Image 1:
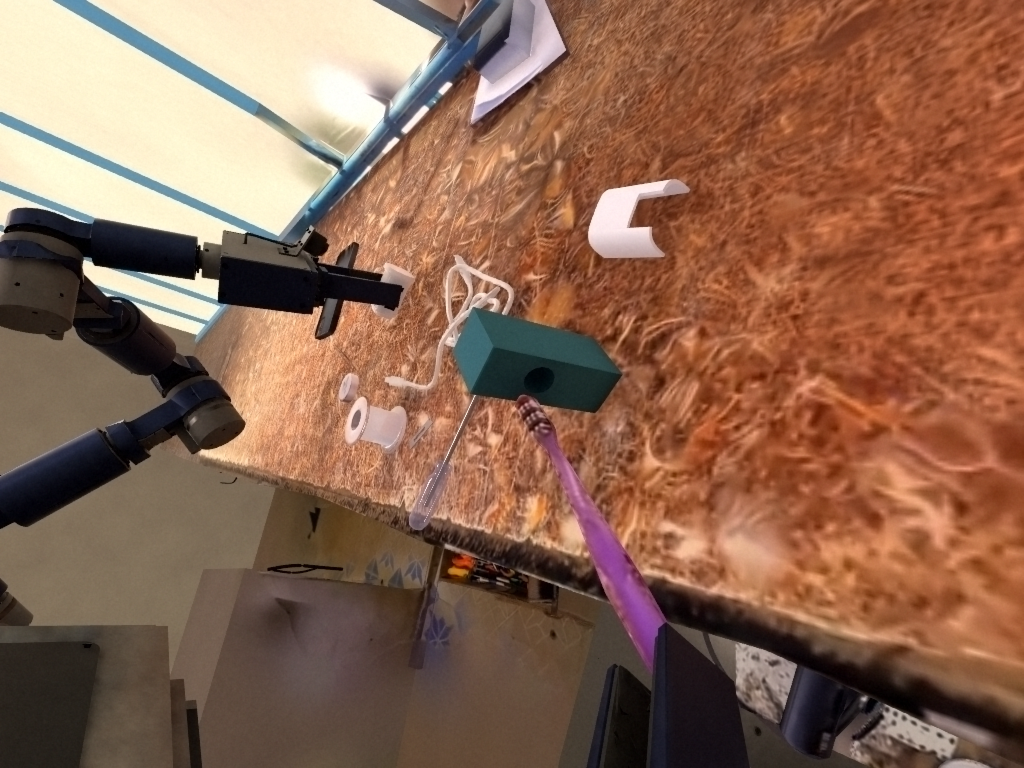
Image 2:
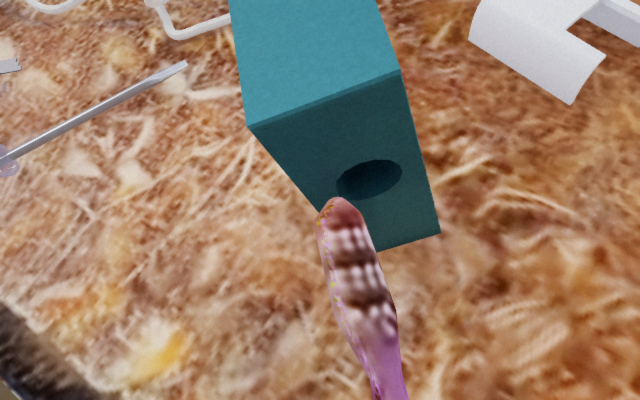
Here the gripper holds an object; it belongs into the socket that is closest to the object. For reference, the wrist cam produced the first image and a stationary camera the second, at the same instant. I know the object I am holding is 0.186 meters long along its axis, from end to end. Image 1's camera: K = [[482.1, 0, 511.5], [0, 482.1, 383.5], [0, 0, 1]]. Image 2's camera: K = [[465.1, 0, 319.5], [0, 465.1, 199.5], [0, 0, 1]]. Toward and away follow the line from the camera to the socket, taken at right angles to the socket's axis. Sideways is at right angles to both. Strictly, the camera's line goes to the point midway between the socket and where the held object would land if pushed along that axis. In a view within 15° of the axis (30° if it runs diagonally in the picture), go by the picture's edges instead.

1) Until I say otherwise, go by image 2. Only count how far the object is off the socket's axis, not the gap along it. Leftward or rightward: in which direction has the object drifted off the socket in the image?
Leftward
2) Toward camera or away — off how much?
8 mm toward the camera.
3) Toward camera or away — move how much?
8 mm away from the camera.
